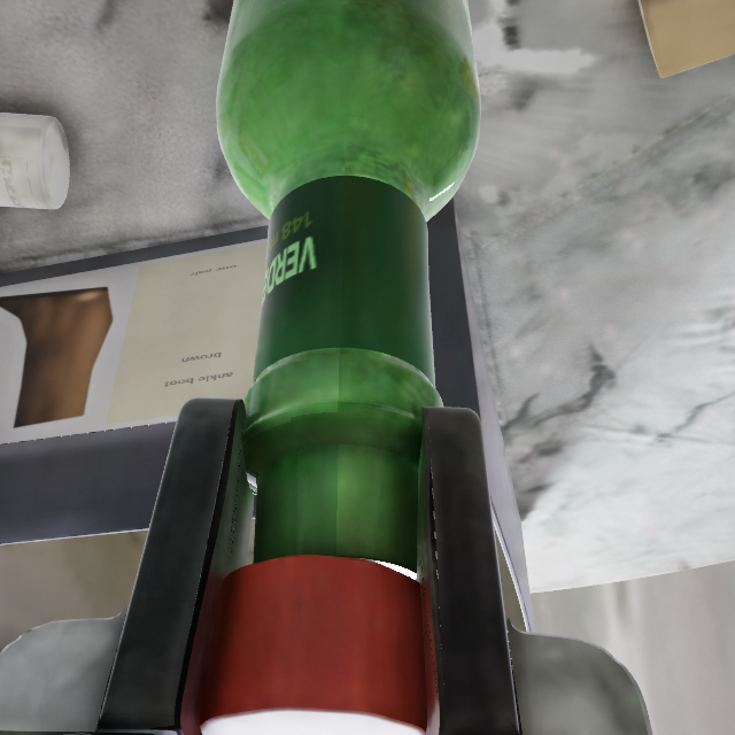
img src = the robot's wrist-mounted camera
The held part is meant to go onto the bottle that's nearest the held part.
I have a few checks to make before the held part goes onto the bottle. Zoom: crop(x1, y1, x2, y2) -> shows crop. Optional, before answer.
crop(100, 305, 530, 735)
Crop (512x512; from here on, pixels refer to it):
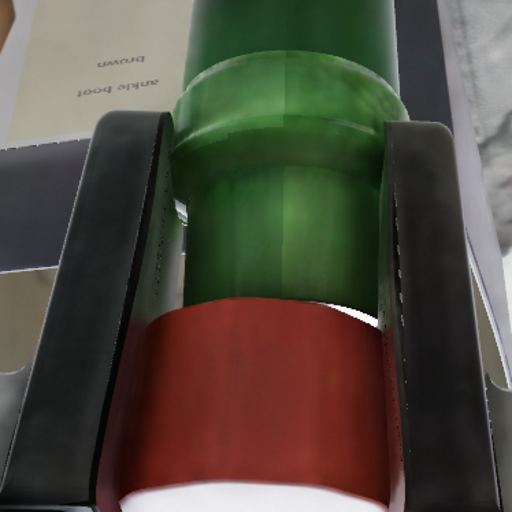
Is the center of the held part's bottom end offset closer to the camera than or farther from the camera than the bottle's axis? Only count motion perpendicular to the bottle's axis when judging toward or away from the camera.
closer
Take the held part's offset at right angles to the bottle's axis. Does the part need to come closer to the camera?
No.
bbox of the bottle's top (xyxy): [181, 299, 391, 368]
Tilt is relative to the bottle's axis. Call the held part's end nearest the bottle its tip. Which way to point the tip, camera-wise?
Toward the camera.
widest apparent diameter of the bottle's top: 210 px
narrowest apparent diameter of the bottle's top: 69 px
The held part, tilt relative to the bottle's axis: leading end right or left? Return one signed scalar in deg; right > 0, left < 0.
1
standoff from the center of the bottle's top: 2 mm
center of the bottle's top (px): [286, 337]
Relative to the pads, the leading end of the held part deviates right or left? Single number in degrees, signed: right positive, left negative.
0
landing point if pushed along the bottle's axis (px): [265, 326]
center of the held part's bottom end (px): [264, 352]
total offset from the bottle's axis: 4 mm
